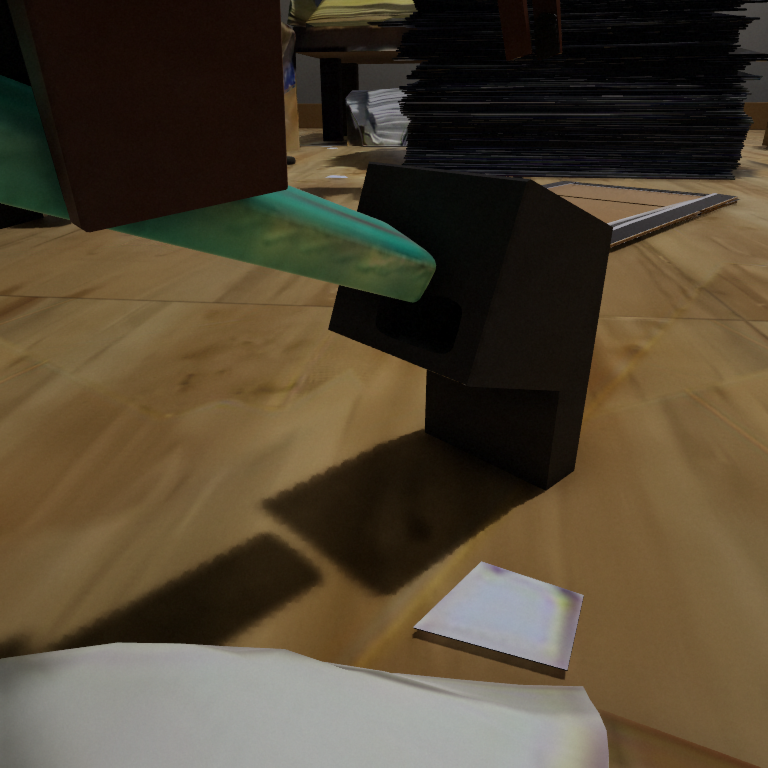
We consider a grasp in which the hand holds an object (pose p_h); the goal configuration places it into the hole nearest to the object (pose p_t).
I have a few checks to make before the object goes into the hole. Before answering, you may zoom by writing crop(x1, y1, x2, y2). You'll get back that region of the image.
crop(130, 50, 520, 440)
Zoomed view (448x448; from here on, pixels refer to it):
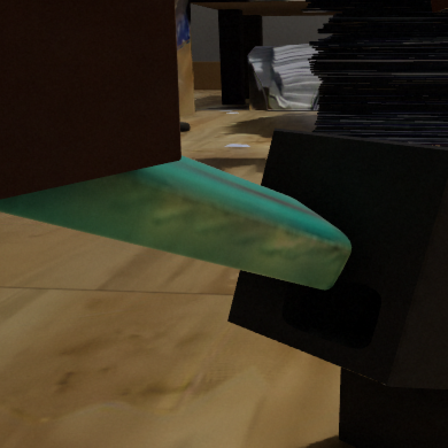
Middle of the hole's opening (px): [328, 307]
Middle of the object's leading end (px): [309, 243]
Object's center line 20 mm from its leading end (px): [231, 218]
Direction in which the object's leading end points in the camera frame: [0.66, 0.05, 0.75]
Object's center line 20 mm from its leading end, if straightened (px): [230, 221]
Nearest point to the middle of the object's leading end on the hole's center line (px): [317, 305]
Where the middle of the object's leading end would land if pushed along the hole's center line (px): [319, 246]
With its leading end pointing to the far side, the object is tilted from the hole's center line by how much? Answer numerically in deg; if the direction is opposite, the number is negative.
0.6
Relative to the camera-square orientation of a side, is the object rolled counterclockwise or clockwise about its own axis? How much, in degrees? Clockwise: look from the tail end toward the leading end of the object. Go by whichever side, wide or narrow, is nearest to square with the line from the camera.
14.7 degrees clockwise
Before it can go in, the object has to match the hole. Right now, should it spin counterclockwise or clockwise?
counterclockwise
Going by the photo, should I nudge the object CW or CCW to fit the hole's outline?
Nudge it 17.0° CCW.
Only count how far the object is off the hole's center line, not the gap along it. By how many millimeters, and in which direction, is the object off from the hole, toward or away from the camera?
5.6 mm away from the camera
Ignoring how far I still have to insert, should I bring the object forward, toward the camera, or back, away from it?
I should bring it forward.
